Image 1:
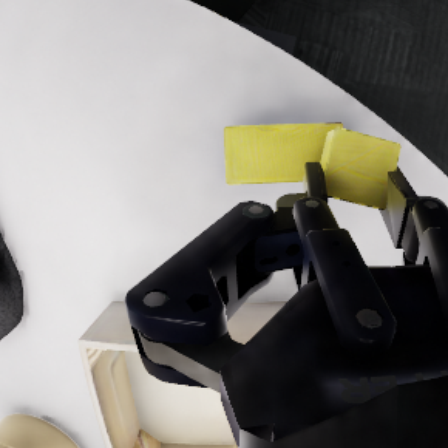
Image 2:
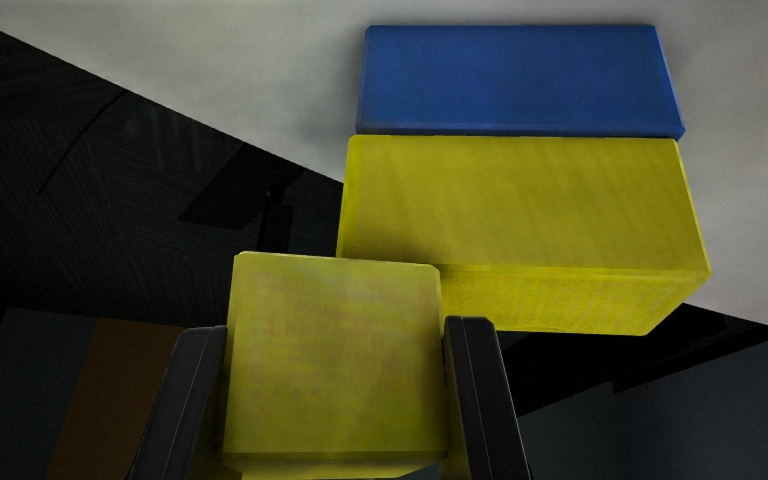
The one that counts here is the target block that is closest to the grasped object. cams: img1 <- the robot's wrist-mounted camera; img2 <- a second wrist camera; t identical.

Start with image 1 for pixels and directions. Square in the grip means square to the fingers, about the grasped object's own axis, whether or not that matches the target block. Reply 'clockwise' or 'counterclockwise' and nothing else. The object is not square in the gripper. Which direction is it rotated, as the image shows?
clockwise
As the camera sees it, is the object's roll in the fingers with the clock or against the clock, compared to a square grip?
with the clock
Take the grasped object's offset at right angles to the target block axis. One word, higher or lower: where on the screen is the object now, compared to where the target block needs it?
lower
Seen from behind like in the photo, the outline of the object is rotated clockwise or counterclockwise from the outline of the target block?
clockwise
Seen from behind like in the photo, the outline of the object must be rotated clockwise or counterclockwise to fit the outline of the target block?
counterclockwise
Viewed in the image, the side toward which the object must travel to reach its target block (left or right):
Left
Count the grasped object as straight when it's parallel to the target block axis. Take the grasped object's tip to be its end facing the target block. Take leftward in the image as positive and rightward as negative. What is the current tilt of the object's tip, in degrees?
-5°
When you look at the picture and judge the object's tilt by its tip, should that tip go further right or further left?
The tip should go further left.
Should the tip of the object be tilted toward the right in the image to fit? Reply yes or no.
no
